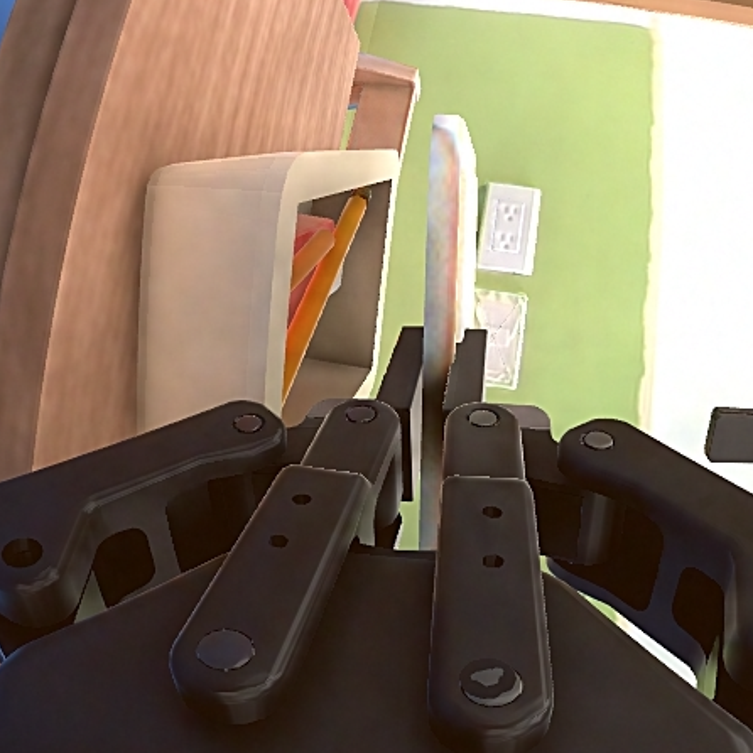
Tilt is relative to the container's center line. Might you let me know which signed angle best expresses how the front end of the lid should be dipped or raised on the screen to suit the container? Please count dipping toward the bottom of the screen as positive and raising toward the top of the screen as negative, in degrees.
-6°

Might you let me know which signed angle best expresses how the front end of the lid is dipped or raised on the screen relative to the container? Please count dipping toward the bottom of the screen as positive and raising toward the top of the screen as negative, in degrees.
+6°

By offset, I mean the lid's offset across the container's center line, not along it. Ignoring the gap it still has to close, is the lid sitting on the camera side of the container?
Yes

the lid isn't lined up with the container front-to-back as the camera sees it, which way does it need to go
back, away from the camera

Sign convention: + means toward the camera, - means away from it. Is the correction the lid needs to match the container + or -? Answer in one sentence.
The correction is -.
